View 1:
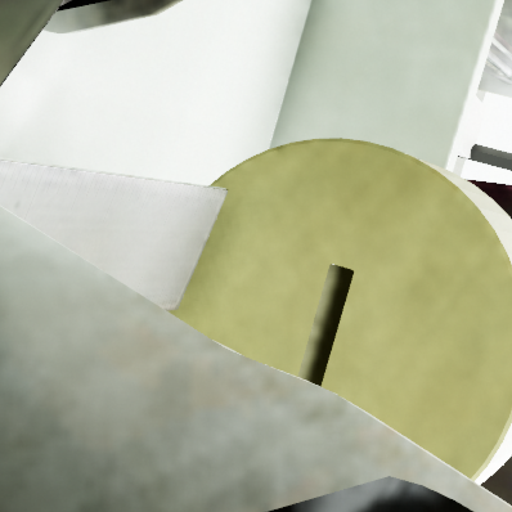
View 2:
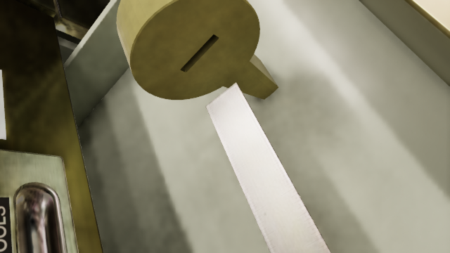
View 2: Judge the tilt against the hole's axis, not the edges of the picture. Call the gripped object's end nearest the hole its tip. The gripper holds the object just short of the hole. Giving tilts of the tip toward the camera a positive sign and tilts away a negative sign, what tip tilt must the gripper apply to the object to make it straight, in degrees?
+5°
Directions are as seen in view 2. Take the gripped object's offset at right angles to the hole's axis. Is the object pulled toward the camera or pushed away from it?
pushed
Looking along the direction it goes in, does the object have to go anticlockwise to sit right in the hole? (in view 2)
Yes
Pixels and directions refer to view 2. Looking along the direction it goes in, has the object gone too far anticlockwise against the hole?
No
